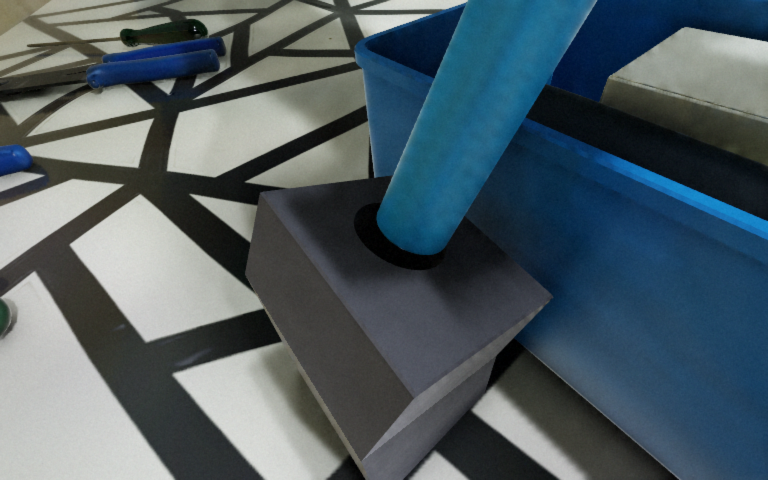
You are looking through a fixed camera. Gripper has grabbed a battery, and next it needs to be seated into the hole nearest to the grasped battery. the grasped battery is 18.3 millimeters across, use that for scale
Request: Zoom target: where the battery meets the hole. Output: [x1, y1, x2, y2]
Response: [200, 0, 580, 380]
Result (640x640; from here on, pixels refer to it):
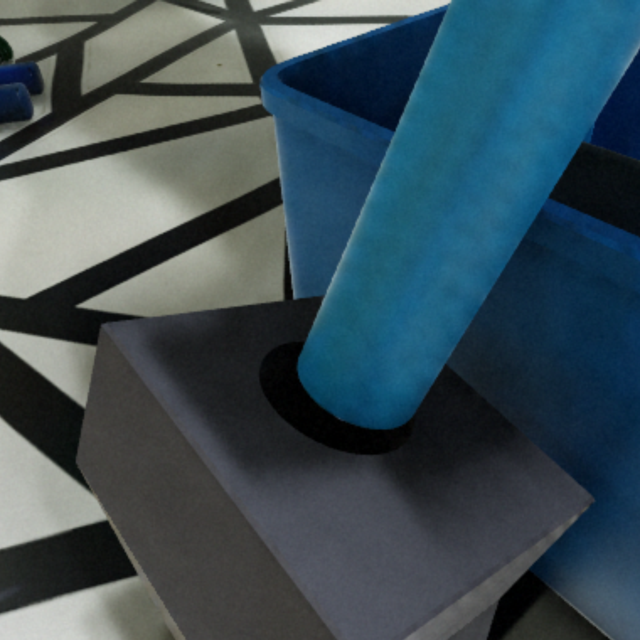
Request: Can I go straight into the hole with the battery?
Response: Yes. It's lined up and straight, so guide it straight in.
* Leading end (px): (355, 386)
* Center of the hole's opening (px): (338, 393)
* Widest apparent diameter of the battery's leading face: 127 px
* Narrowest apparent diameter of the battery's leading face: 72 px
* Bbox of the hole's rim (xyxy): [259, 341, 413, 454]
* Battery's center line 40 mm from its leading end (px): (499, 107)
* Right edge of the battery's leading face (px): (412, 415)
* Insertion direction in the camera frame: [-0.35, 0.72, 0.60]
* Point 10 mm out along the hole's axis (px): (366, 338)
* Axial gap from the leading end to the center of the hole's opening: 1.3 mm
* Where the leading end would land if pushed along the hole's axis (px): (352, 392)
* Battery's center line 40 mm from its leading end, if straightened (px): (502, 107)
